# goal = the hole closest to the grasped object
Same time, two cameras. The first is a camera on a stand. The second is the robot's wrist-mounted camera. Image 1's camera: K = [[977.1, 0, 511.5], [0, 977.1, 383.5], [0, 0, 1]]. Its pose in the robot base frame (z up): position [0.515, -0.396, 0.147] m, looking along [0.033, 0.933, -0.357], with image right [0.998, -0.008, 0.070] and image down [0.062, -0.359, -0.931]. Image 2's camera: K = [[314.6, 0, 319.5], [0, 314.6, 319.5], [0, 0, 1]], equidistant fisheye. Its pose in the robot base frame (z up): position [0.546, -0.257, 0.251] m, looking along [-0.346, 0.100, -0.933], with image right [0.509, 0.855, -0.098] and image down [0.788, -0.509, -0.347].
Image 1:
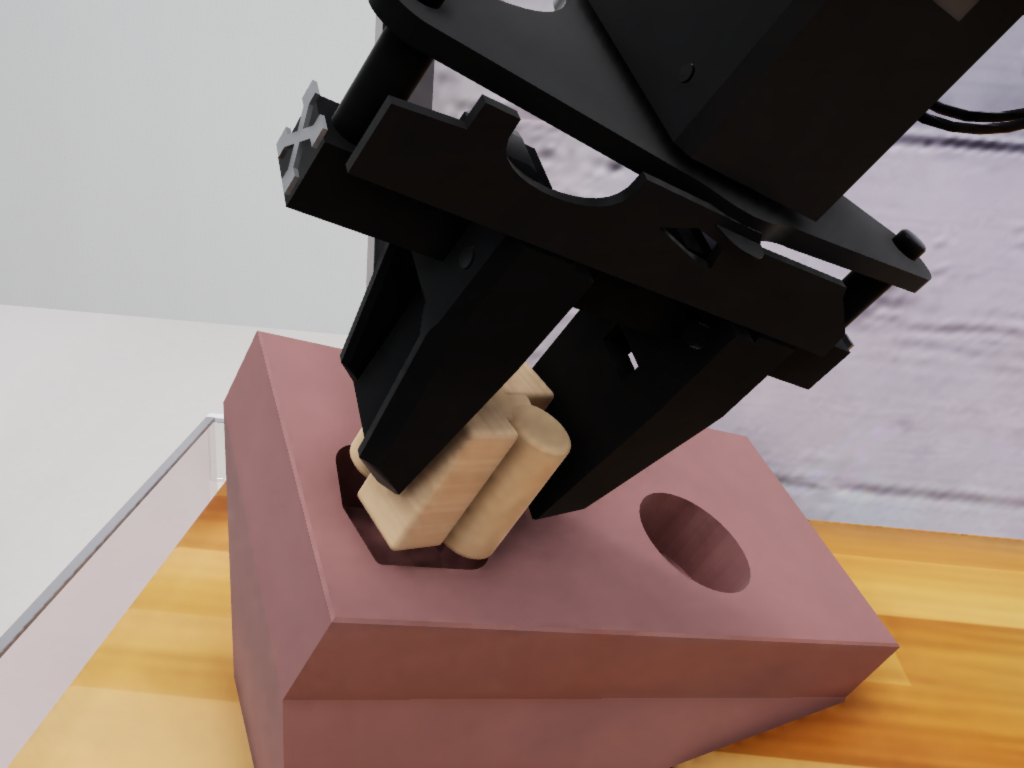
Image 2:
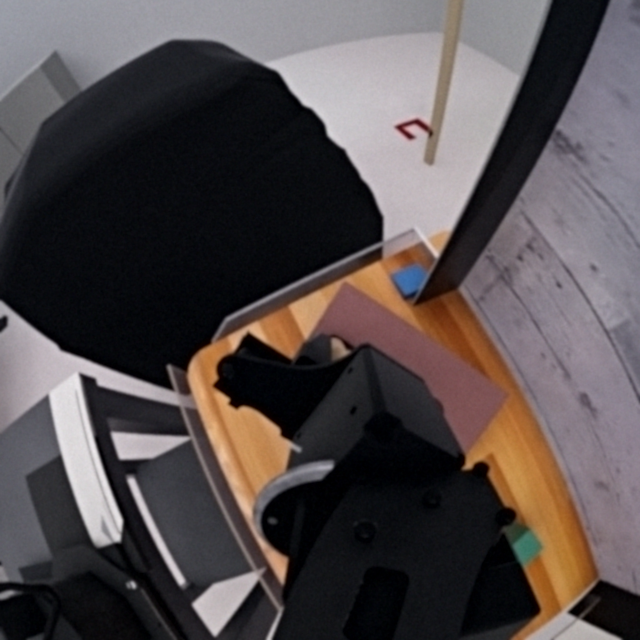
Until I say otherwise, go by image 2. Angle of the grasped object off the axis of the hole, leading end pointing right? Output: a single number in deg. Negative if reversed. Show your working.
Leading end at (336, 364)
10 mm back along its center line: (337, 368)
If it were straight, that would be at (336, 368)
The difference has a component of 0.9 px right
At about 1.76 px/mm, that's 0.9 / 1.76 = 0.5 mm
Its tail end leans asin(0.5 / 10) = 3° that way, so its leading end points left
Final answer: -3
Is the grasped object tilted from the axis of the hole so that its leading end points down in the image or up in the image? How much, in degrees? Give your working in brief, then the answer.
Leading end at (336, 364)
10 mm back along its center line: (337, 368)
If it were straight, that would be at (336, 368)
The difference has a component of 0.2 px down in the image
At about 1.69 px/mm, that's 0.2 / 1.69 = 0.1 mm
Its tail end leans asin(0.1 / 10) = 1° that way, so its leading end points up in the image
Final answer: 1° up
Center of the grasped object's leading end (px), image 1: (423, 501)
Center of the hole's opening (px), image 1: (415, 506)
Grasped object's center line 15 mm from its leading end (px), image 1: (465, 439)
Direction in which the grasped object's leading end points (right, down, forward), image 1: [-0.52, 0.74, 0.43]
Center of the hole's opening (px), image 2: (335, 362)
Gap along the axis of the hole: 1.9 mm
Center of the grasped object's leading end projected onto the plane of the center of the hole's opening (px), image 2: (336, 363)
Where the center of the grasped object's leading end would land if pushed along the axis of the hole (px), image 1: (418, 508)
